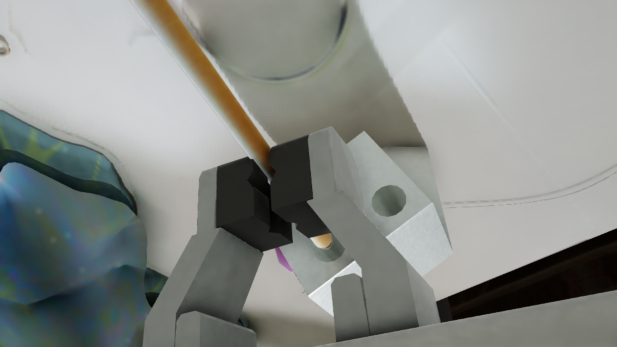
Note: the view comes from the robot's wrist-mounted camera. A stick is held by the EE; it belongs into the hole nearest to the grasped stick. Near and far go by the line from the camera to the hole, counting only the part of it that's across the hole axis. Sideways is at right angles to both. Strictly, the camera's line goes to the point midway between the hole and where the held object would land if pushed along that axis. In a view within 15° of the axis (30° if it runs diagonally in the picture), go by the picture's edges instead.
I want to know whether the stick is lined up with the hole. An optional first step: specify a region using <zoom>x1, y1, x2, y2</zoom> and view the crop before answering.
<zoom>290, 190, 390, 290</zoom>
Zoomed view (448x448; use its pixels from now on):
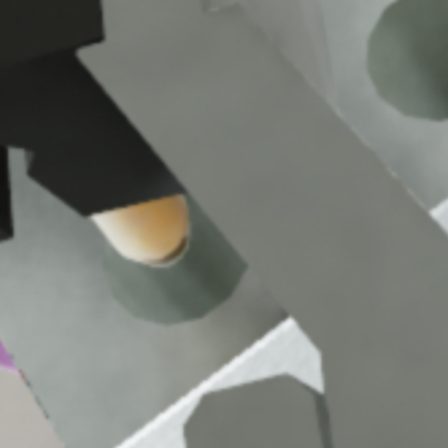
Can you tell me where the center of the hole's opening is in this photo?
(176, 249)
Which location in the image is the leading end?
(165, 245)
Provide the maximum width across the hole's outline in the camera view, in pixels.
160 px
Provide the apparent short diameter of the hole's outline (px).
137 px
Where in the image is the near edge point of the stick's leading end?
(184, 265)
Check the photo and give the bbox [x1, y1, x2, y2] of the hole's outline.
[103, 176, 251, 323]
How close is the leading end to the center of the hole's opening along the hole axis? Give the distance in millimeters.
1.9 mm
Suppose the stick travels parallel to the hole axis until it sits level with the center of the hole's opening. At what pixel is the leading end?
(176, 257)
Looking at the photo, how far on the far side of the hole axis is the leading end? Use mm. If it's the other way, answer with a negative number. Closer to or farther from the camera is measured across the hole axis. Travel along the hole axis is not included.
-0.4
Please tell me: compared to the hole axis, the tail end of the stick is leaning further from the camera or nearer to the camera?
further
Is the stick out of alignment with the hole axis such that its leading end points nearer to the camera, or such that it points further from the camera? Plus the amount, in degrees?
nearer, 11°
